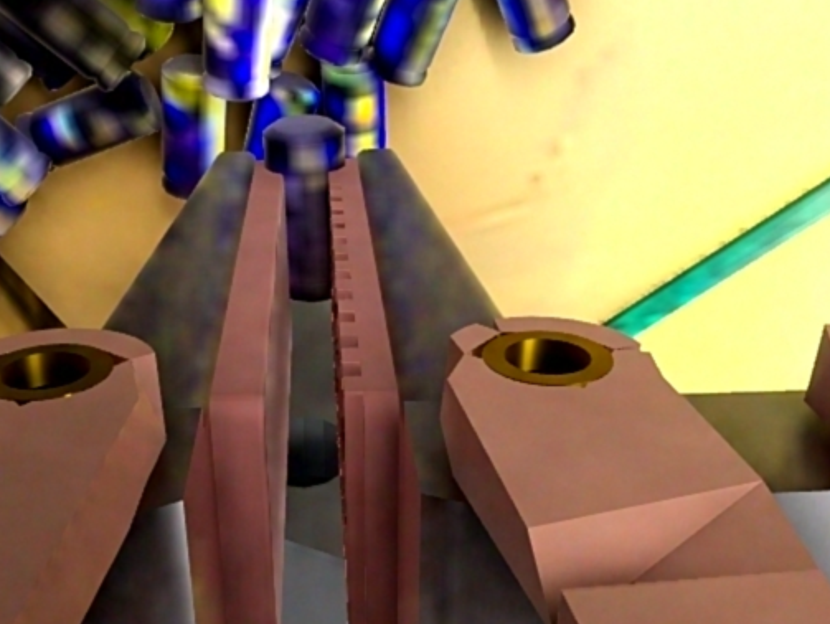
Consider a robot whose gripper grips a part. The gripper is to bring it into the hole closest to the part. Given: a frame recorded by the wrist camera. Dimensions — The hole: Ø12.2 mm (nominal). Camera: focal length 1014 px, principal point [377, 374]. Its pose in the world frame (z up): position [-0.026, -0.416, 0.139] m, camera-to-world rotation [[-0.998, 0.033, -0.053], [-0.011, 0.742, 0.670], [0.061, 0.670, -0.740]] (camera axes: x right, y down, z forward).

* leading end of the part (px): [311, 288]
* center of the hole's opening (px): [303, 451]
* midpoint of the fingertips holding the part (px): [309, 251]
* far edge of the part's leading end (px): [310, 271]
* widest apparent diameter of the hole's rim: 97 px
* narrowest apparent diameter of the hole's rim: 70 px
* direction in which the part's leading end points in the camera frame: [0.01, 0.85, 0.53]
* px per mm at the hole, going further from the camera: 5.8
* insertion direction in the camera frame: [-0.01, 0.74, 0.67]
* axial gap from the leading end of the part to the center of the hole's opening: 24.0 mm
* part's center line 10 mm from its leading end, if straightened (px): [308, 210]
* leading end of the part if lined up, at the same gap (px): [294, 297]
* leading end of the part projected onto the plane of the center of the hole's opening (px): [318, 441]

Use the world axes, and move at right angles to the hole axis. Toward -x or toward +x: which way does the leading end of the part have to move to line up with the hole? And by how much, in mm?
1.9 mm +x

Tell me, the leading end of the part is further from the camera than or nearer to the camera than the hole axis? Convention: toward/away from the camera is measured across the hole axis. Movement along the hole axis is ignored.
further

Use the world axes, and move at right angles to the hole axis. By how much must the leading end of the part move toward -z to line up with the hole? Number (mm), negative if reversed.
-1.6

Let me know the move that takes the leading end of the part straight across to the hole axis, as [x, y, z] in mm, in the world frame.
[1.9, 0.0, 1.6]

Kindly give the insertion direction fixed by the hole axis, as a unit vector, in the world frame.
[0.00, 1.00, 0.00]

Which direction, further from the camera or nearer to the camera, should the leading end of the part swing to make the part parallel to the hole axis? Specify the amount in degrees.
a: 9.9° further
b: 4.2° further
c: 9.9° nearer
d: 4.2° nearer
a

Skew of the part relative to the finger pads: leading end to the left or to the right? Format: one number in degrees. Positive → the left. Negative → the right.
-1.0

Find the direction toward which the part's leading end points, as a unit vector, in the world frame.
[-0.01, 0.98, 0.17]
